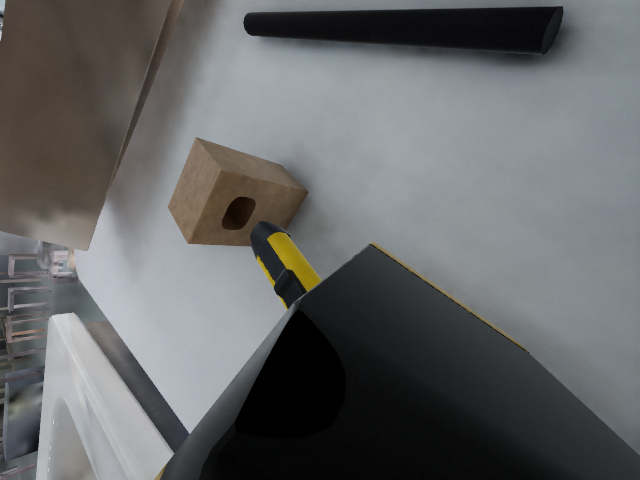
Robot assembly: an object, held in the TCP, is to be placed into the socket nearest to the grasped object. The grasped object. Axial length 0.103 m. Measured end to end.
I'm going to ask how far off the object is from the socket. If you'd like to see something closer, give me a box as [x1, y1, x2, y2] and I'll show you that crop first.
[200, 170, 350, 320]
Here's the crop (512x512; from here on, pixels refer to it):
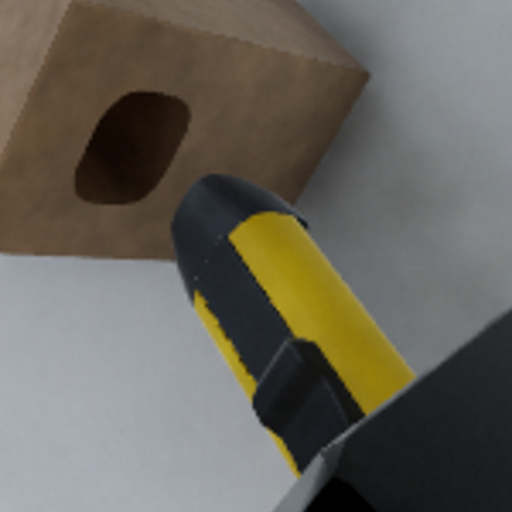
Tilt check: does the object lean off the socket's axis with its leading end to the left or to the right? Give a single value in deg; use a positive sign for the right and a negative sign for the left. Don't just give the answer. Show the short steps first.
Leading end at (208, 205)
20 mm back along its center line: (295, 331)
If it were straight, that would be at (305, 329)
The difference has a component of 9.4 px to the left
At about 10.26 px/mm, that's 9.4 / 10.26 = 0.9 mm
Its back end leans asin(0.9 / 20) = 3° that way, so its leading end points to the right
So: 3
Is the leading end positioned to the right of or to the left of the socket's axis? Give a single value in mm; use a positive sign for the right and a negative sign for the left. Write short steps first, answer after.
Leading end at (208, 205), socket at (132, 150)
Gap along the axis ≈ 11.8 mm
Pushed straight in, it lands at (159, 141)
Its miss has a component of 27.0 px to the right
Scale that way ≈ 8.89 px/mm
Offset = 27.0 / 8.89 = 3.0 mm
So: 3.0
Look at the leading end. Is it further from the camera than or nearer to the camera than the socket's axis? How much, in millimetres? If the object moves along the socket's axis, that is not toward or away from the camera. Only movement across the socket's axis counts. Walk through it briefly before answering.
Leading end at (208, 205), socket at (132, 150)
Gap along the axis ≈ 11.8 mm
Pushed straight in, it lands at (159, 141)
Its miss has a component of 8.9 px further from the camera
Scale that way ≈ 6.28 px/mm
Offset = 8.9 / 6.28 = 1.4 mm
So: 1.4 mm further
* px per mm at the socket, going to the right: 9.0
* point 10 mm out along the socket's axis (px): (173, 204)
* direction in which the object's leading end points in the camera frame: [-0.53, -0.64, 0.56]
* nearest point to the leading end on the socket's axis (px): (180, 215)
